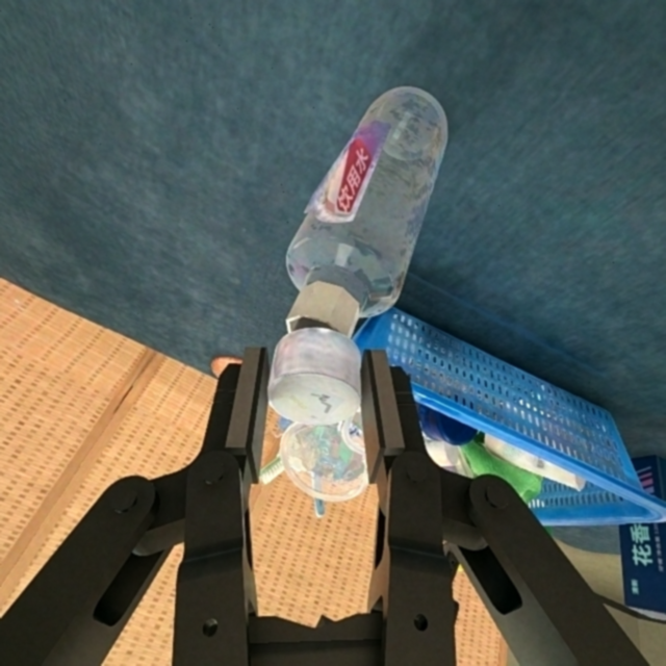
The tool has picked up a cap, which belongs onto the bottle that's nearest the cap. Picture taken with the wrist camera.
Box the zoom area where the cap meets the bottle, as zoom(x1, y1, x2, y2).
zoom(260, 260, 420, 420)
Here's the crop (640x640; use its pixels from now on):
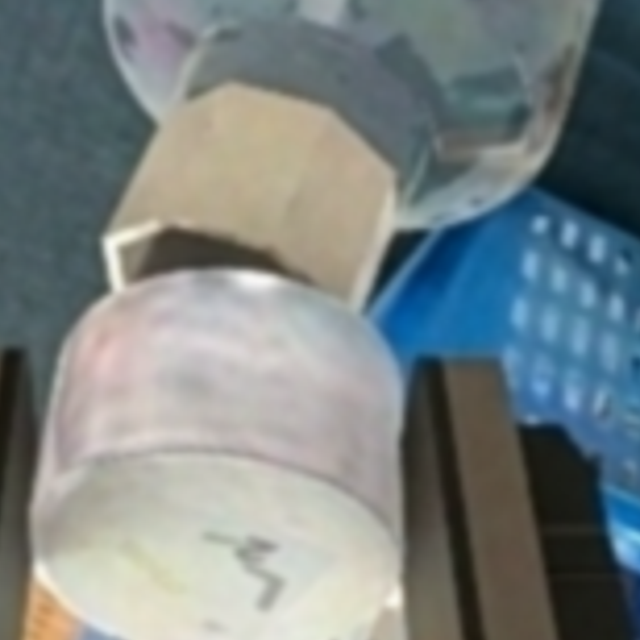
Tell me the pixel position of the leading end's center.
[231, 379]
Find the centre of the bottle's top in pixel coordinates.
[222, 302]
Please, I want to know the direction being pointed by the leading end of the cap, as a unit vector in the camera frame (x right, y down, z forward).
[0.05, -0.73, 0.68]
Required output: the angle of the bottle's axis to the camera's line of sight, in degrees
60°
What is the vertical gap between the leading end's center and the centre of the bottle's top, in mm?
10 mm
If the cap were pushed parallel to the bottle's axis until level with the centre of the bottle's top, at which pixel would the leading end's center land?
[265, 299]
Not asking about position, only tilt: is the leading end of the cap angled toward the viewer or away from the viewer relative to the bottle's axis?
away
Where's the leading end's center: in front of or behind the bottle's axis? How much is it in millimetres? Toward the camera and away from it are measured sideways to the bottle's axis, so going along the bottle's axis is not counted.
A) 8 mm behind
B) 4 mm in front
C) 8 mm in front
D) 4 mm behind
B
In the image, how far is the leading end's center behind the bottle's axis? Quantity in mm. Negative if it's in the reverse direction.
-4
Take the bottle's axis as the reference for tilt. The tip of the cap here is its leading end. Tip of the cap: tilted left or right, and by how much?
Left by 13°
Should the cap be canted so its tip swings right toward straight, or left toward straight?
Right
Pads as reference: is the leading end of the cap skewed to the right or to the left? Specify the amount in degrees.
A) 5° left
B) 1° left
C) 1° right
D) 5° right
D
